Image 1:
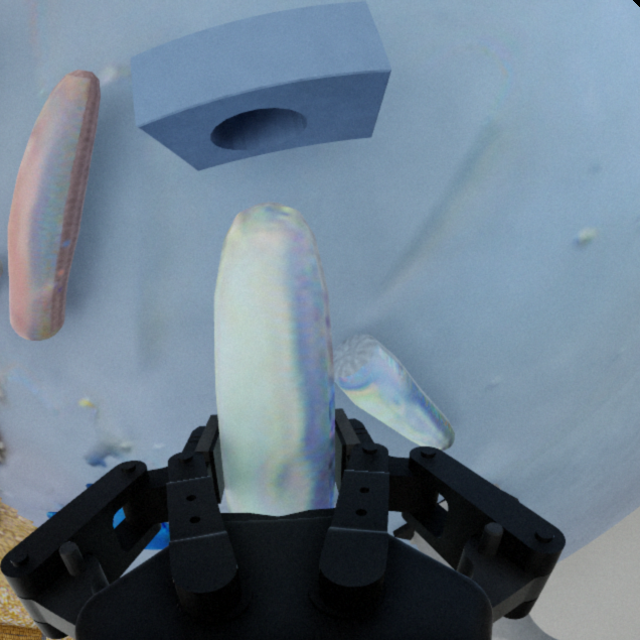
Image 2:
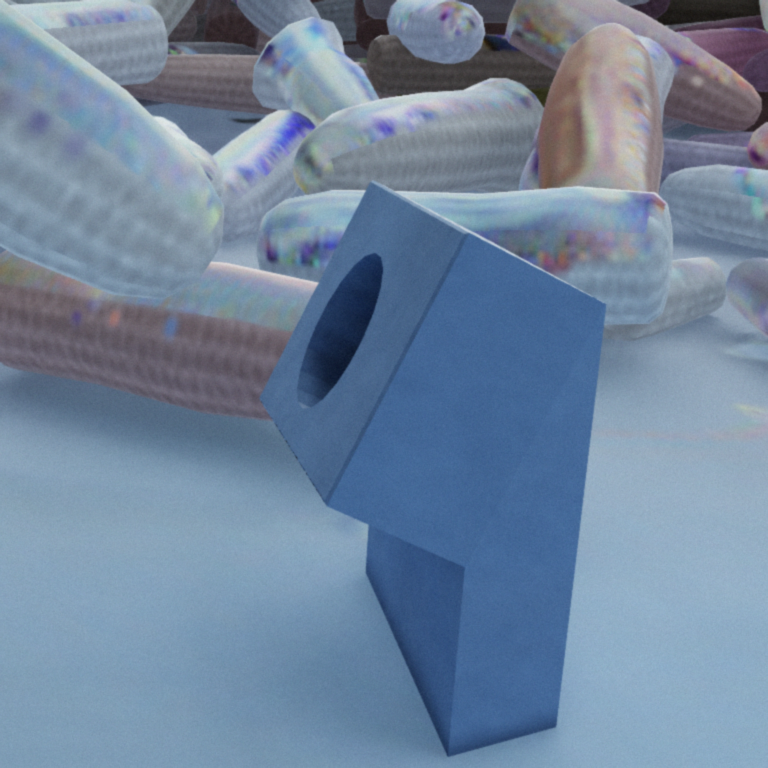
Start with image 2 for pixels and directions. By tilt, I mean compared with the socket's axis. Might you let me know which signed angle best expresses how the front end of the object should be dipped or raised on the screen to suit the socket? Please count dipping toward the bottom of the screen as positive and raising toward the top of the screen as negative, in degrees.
-8°

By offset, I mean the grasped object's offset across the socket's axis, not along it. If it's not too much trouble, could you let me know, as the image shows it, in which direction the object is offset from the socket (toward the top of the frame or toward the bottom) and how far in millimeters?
Toward the top of the frame, 1 mm

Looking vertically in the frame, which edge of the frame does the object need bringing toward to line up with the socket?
The bottom edge

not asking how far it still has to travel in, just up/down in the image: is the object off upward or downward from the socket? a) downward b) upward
b

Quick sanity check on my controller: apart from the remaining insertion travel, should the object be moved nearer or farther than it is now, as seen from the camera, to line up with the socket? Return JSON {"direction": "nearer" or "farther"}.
{"direction": "nearer"}

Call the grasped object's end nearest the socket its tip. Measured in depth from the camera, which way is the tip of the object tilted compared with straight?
Toward the camera

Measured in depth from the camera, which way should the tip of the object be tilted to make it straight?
Away from the camera

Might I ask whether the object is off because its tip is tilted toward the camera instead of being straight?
Yes
